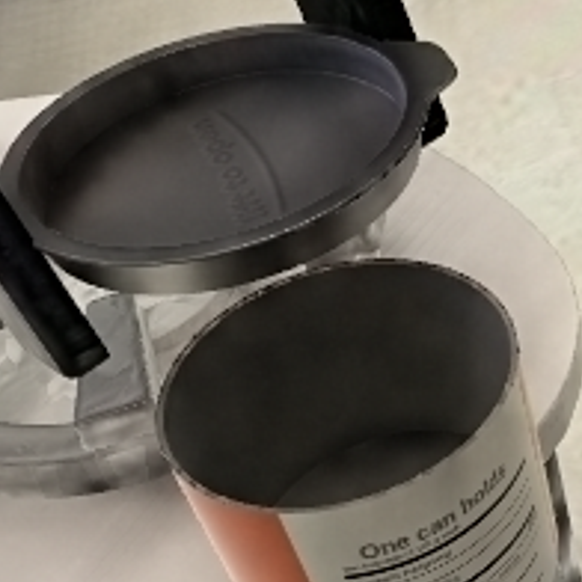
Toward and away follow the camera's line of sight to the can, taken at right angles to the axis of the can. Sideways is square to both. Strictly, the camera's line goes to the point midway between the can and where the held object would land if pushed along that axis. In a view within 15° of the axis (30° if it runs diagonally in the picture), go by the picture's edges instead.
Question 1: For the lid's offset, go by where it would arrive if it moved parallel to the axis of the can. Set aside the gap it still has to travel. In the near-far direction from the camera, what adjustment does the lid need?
Move it nearer the camera.
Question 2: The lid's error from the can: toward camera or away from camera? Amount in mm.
Away from camera, 10 mm.
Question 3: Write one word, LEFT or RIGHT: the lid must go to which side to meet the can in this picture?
RIGHT
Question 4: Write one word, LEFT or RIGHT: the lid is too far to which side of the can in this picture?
LEFT
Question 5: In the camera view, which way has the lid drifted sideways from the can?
To the left
